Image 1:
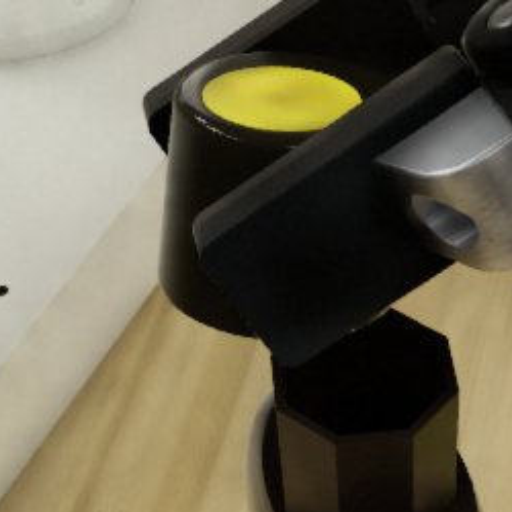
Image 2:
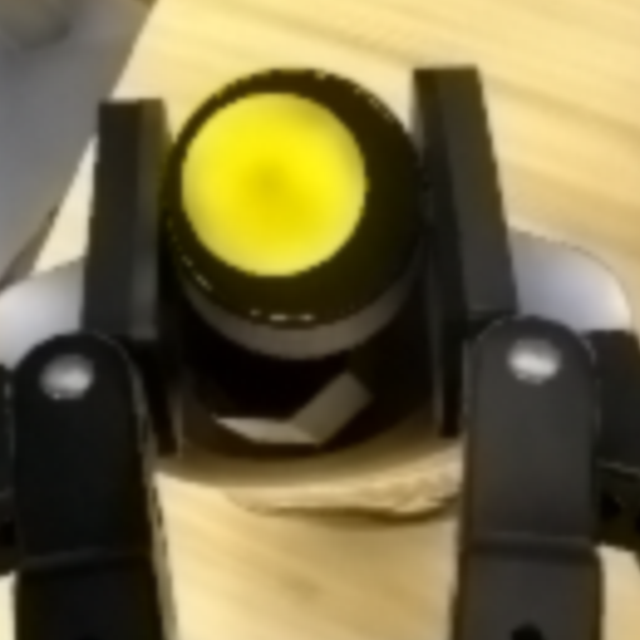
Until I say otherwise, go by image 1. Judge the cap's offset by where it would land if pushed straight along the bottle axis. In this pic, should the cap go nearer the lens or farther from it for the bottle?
Nearer
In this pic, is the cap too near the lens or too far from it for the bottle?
Too far
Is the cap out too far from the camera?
Yes
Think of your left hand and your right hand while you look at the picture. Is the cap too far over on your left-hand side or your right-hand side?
It's too far over on the left-hand side.
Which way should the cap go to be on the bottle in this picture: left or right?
right
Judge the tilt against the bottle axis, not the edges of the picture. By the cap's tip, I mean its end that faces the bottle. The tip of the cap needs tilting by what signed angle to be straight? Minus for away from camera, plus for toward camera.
-12.5°
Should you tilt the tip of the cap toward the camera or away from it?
away
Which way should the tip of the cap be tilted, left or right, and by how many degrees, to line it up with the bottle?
Right, 6.9 degrees
